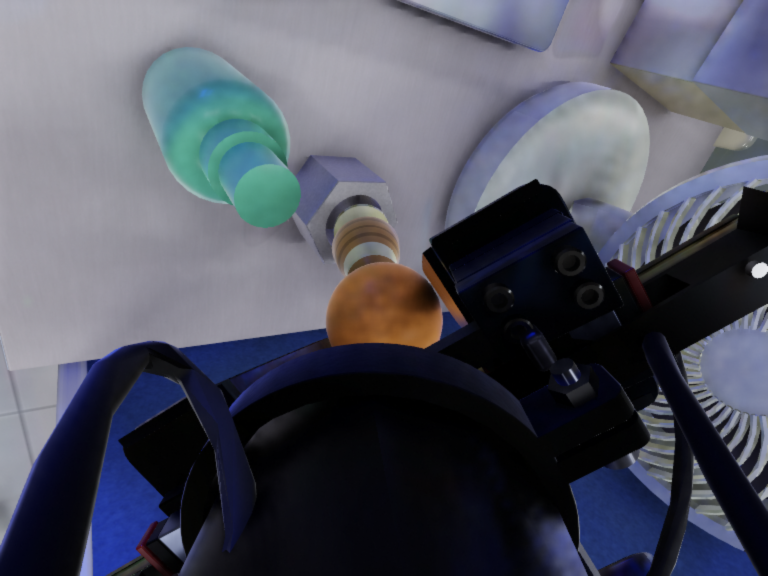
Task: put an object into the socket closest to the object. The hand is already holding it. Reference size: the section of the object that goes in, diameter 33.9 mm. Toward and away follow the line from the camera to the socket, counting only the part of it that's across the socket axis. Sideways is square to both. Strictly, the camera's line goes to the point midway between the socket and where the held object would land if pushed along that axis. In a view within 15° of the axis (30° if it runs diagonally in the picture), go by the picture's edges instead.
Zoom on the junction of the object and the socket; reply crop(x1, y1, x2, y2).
crop(280, 80, 610, 410)
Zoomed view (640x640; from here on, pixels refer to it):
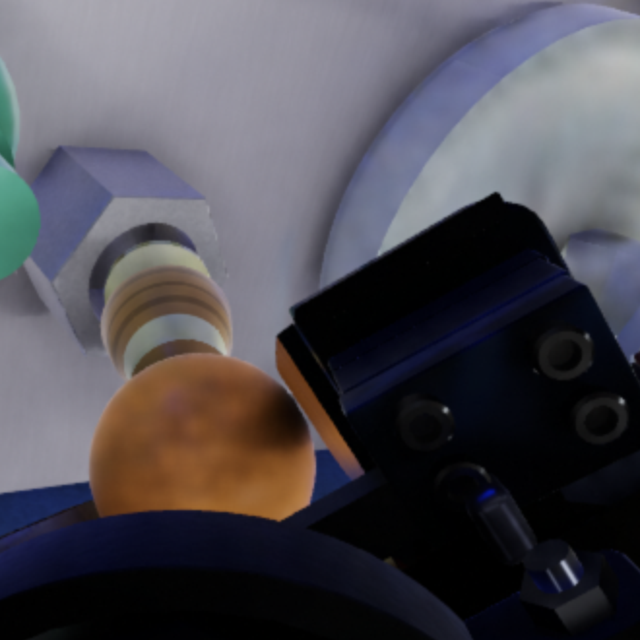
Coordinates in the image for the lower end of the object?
(157, 291)
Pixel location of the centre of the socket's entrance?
(145, 280)
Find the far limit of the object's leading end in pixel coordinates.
(189, 327)
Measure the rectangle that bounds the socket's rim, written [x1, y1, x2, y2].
[88, 223, 198, 333]
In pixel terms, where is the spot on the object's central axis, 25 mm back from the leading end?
(168, 332)
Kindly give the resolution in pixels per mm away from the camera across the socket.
2.8
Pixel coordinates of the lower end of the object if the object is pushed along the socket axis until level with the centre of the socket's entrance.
(146, 279)
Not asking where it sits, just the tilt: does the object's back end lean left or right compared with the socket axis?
Left
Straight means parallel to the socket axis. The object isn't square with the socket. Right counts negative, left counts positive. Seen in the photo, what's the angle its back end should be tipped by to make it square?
-13°
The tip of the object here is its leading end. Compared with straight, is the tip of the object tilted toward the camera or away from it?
The tip is tilted 16° away from the camera.
